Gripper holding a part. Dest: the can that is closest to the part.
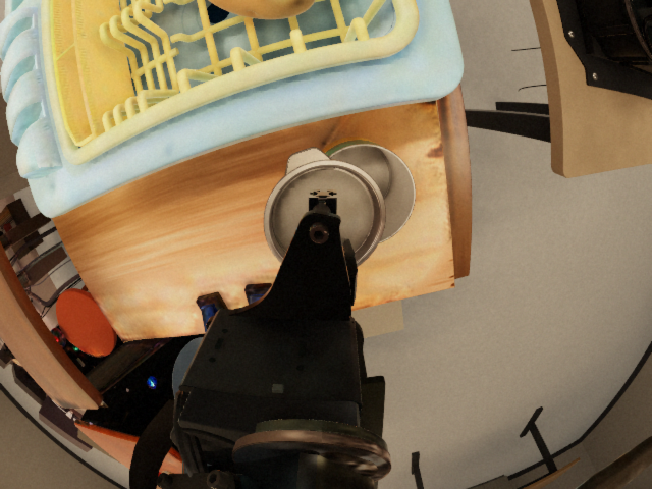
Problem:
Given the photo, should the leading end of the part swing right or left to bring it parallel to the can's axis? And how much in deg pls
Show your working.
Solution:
Leading end at x=324, y=217
10 mm back along its center line: x=328, y=224
If it were straight, that would be at x=324, y=224
The difference has a component of 3.5 px right
At about 2.07 px/mm, that's 3.5 / 2.07 = 1.7 mm
Its back end leans asin(1.7 / 10) = 10° that way, so its leading end points left
Final answer: 10° right

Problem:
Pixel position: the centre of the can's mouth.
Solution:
x=363, y=198

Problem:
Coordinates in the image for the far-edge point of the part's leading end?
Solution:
x=337, y=261

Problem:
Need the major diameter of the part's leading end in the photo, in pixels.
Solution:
105

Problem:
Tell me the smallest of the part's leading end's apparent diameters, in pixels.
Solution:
97

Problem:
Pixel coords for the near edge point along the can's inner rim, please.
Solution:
x=350, y=147

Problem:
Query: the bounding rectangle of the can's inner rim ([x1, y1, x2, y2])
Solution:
[311, 145, 413, 245]

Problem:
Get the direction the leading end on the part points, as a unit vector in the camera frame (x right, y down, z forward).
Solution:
[-0.20, -0.41, 0.89]

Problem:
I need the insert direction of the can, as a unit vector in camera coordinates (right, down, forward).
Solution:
[-0.02, -0.43, 0.90]

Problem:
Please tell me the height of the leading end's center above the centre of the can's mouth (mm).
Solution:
11.8

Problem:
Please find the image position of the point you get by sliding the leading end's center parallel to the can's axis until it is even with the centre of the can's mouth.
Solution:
x=323, y=210

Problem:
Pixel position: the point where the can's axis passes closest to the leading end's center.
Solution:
x=367, y=204
